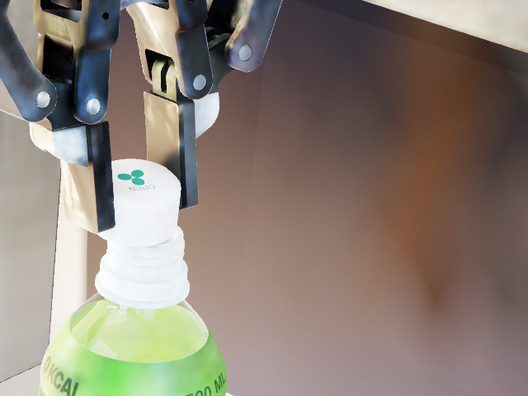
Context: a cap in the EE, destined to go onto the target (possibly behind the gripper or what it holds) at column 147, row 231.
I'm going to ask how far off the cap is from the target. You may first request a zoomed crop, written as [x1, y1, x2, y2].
[60, 120, 250, 310]
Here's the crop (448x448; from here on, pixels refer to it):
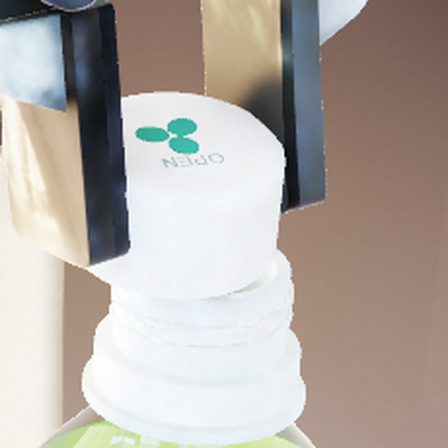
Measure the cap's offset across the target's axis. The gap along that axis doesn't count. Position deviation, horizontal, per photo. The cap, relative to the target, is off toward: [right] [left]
Left
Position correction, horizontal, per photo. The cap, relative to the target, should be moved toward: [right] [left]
Right
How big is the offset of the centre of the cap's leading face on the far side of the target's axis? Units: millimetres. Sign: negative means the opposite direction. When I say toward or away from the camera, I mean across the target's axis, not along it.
-7.0
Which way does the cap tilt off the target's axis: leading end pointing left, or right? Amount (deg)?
Left, 1.0 degrees
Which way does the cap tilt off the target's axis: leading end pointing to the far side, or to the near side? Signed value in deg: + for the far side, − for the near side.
7.3
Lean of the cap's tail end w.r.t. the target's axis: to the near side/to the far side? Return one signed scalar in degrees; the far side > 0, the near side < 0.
-7.3
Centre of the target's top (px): (205, 262)
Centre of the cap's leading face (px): (170, 245)
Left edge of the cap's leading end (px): (65, 234)
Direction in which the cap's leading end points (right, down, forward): [-0.12, 0.84, 0.52]
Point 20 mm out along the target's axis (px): (216, 136)
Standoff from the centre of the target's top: 5.5 mm
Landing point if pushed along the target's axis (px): (167, 279)
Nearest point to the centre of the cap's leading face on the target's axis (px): (208, 228)
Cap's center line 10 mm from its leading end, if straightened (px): (175, 182)
